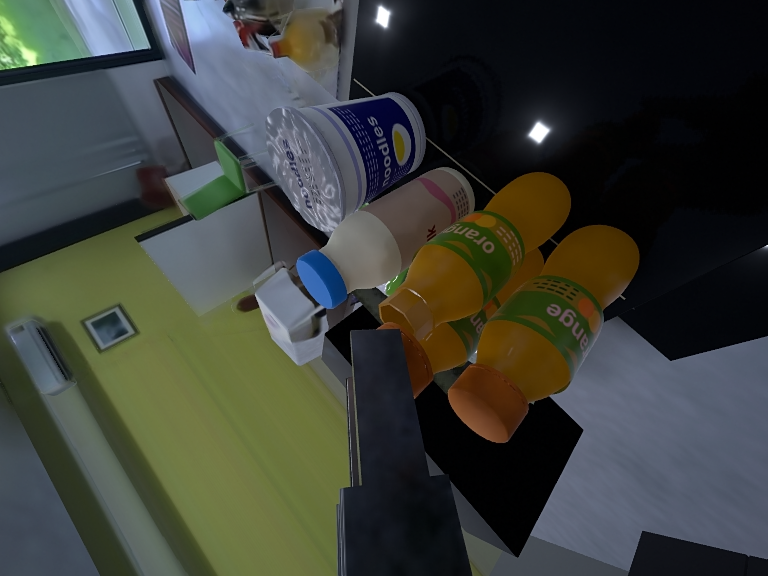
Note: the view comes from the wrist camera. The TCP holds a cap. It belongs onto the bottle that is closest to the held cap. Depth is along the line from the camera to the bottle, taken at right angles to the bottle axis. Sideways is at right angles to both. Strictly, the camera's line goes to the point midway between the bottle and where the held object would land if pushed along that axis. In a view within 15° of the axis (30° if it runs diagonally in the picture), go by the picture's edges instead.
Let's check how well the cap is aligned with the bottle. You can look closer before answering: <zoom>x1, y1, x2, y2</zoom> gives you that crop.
<zoom>350, 250, 510, 410</zoom>
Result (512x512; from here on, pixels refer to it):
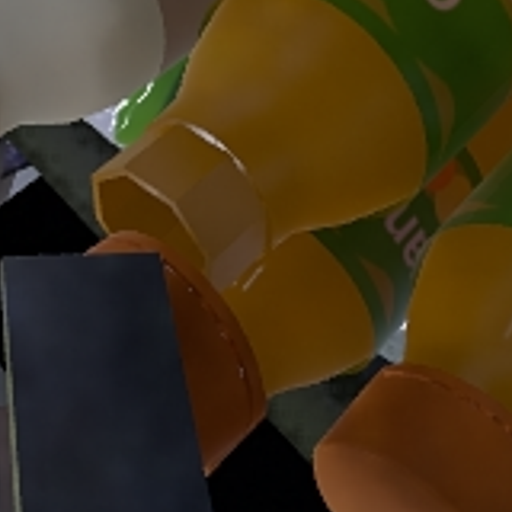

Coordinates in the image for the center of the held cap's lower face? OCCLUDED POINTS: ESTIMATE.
[177, 330]

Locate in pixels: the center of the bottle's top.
[150, 237]

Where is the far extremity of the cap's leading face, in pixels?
[138, 359]

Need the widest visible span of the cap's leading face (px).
237 px

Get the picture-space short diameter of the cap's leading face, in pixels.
108 px

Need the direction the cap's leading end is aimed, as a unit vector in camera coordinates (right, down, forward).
[0.74, -0.43, 0.51]

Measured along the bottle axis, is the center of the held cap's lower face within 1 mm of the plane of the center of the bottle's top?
No

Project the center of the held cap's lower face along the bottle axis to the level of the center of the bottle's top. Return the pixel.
[226, 283]

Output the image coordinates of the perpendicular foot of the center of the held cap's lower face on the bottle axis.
[101, 279]

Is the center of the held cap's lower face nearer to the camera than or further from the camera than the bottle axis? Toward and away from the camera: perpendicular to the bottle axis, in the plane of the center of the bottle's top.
Nearer

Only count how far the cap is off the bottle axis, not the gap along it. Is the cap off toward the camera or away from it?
toward

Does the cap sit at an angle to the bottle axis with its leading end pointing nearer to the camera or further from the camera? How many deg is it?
Further, 4.0°

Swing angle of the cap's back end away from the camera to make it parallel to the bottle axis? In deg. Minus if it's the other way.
4.0
